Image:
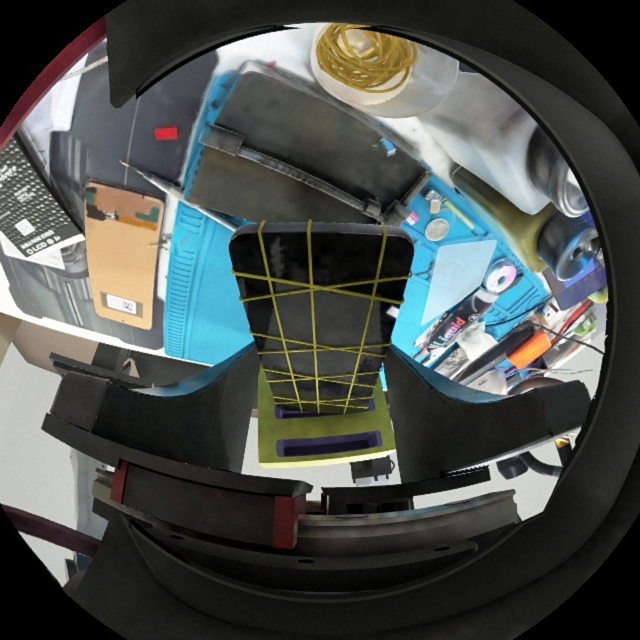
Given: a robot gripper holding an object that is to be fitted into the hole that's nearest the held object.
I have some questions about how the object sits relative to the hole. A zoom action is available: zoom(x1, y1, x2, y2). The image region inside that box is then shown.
zoom(180, 170, 470, 460)
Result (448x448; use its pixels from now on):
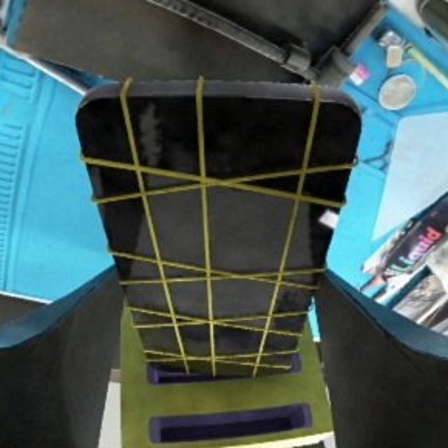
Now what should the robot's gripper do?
Swing the object's tail end 5.0 degrees to the right and 2.2 degrees toward the viewer, pivoting on its leading end. Turn it 8.6 degrees anticlockwise, as seen from its tail end. Move the object 3.4 mm to the right and 2.7 mm away from the viewer. Then slide it straight in.
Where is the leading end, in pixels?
[218, 368]
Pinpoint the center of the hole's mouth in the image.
[225, 367]
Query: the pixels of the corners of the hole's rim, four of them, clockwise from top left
[154, 360], [291, 350], [295, 371], [154, 383]
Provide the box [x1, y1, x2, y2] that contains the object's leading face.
[163, 359, 275, 377]
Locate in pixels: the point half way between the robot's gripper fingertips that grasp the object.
[218, 261]
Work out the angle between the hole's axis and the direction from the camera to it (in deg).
20.6
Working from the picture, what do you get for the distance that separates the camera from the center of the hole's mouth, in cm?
22.8 cm
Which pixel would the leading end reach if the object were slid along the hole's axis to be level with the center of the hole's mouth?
[218, 370]
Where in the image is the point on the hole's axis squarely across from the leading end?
[225, 366]
